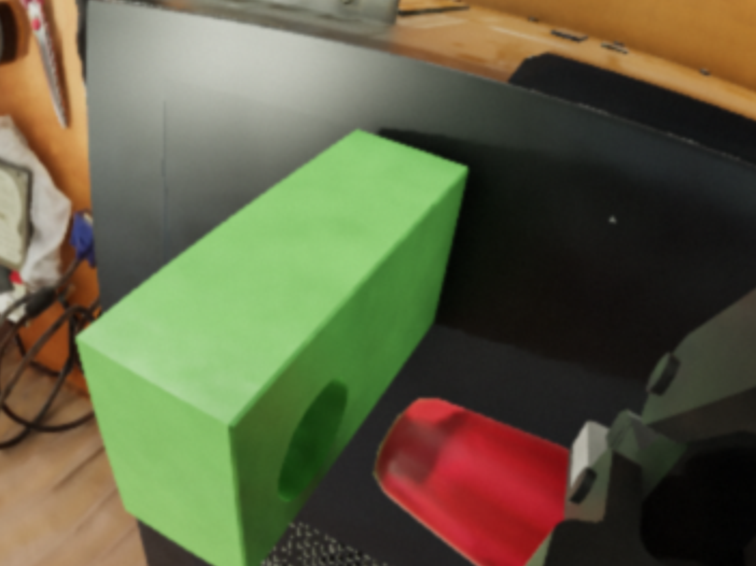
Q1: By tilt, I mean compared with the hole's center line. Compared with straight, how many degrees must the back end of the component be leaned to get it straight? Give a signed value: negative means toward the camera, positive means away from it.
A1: -6°
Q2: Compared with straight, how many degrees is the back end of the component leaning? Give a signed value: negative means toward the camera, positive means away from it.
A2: +6°
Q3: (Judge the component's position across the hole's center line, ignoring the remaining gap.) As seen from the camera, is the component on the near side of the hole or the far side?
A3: near
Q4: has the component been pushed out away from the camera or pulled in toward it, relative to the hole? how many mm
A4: pulled in toward the camera, 4 mm
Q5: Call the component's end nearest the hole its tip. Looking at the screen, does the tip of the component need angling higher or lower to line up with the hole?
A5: Lower
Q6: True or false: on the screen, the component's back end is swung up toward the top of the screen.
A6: False
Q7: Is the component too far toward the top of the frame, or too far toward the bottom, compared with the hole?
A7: Too far toward the top
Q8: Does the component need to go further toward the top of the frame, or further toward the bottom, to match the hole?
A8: Further toward the bottom
